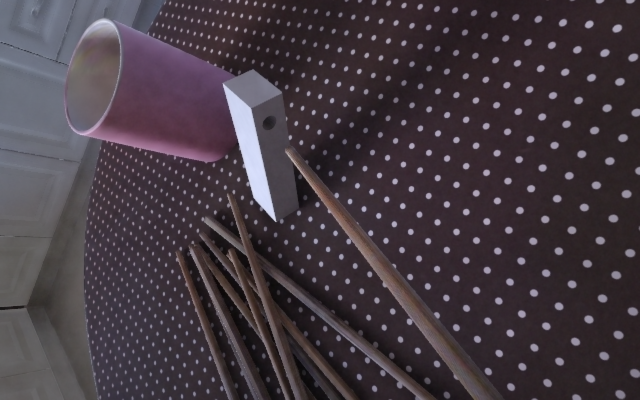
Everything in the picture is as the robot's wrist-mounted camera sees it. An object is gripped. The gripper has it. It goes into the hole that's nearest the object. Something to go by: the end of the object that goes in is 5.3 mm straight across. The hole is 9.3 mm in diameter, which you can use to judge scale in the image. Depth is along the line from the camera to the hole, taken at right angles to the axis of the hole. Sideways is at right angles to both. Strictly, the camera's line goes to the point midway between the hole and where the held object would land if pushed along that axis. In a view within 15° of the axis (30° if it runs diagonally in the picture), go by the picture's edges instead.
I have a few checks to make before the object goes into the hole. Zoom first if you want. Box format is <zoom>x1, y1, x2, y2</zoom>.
<zoom>230, 90, 330, 190</zoom>
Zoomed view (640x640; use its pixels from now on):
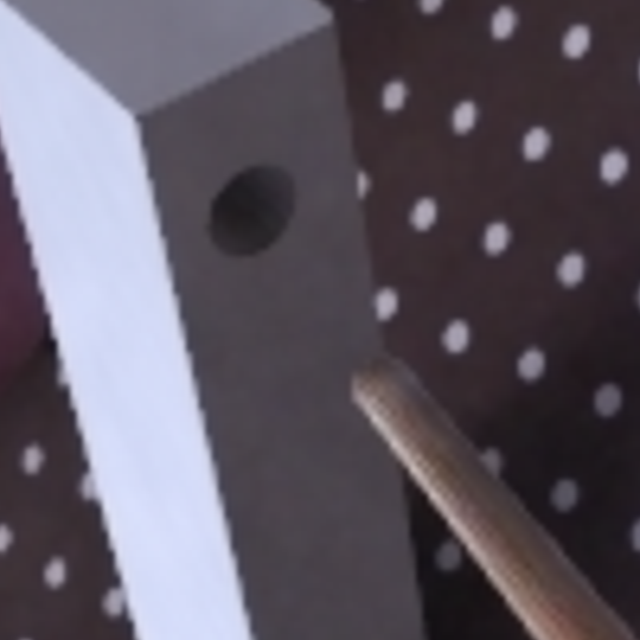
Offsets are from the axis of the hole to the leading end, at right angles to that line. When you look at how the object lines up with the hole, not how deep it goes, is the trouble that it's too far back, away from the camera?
No
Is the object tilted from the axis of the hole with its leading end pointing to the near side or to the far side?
far side
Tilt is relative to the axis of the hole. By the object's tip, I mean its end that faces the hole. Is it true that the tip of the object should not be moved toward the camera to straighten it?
No
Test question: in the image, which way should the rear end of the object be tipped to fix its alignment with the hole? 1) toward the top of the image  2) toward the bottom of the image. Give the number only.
1
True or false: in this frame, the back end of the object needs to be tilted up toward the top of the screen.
True
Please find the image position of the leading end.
[377, 378]
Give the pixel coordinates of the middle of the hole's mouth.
[253, 211]
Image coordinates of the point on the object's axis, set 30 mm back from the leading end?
[553, 597]
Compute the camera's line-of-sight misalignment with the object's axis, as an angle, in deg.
45 degrees
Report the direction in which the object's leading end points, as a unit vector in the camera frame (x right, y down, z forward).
[-0.49, -0.63, 0.60]
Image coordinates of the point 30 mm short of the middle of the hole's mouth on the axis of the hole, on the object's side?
[453, 387]
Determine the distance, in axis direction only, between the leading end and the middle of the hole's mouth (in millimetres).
25.0 mm
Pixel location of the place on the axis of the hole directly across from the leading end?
[417, 356]
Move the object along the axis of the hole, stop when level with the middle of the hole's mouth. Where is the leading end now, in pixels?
[213, 231]
